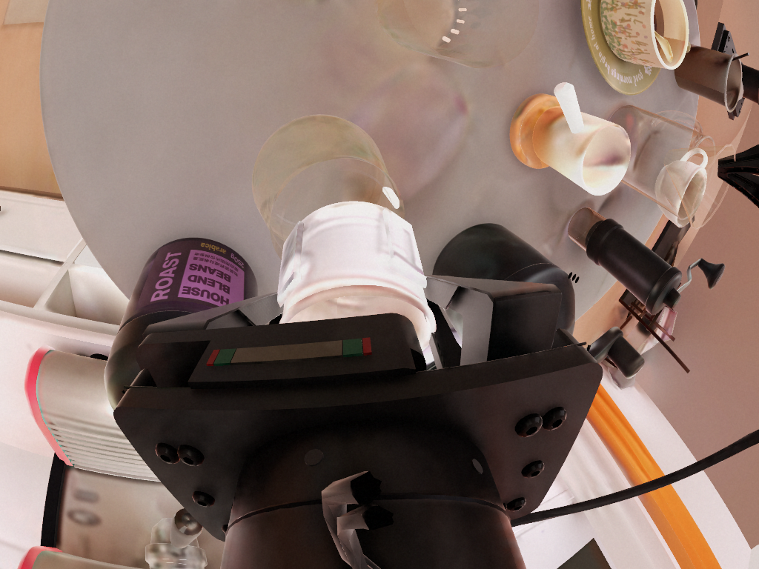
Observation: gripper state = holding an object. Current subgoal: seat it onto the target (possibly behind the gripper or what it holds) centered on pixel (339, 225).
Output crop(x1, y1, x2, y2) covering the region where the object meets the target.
crop(180, 60, 480, 360)
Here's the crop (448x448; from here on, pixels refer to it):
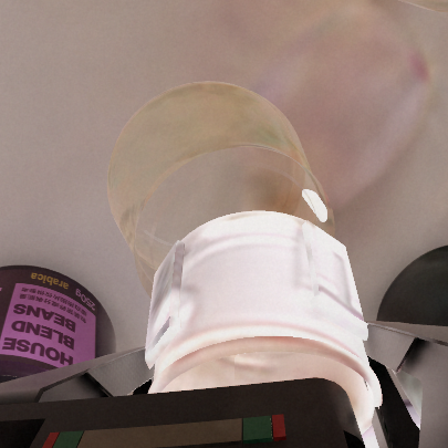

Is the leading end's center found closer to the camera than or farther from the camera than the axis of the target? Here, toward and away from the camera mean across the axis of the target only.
Farther

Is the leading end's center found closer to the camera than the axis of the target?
No

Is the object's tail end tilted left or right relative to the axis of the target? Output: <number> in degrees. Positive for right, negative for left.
-15

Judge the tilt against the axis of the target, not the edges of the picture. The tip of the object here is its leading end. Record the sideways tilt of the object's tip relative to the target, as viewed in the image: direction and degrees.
Right, 15°

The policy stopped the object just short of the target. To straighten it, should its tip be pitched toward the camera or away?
Its tip should be pitched away from the camera.

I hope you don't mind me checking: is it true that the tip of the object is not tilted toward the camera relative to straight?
No
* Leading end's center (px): x=255, y=284
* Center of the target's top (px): x=237, y=247
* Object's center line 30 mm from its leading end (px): x=260, y=353
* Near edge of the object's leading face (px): x=219, y=215
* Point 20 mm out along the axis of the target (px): x=251, y=275
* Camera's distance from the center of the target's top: 17.4 cm
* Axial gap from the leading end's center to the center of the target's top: 10 mm
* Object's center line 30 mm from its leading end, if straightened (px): x=280, y=336
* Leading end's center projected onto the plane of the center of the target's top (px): x=249, y=269
